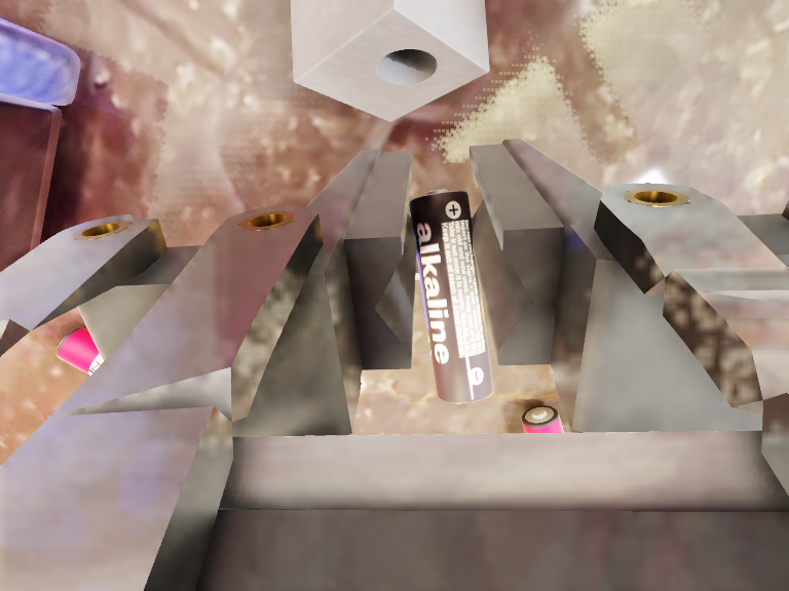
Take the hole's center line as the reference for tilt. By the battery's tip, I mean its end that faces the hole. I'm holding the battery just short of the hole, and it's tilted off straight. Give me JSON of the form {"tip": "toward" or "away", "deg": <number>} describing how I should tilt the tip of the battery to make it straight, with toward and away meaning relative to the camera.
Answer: {"tip": "away", "deg": 9.8}

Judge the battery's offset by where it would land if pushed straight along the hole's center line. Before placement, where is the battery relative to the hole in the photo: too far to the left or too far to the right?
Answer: It's too far to the right.

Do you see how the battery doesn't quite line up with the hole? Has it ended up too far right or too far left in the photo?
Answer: It's ended up too far right.

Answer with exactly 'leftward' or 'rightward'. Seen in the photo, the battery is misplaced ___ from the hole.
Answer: rightward

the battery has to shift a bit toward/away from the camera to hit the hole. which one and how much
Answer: toward, 0.7 mm

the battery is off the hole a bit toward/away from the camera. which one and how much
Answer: away, 0.7 mm

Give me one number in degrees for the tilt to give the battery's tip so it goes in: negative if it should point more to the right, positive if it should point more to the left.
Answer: -4.7°

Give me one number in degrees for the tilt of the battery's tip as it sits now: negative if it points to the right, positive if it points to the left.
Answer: +4.7°

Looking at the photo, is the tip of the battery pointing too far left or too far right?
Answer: It's pointing too far left.
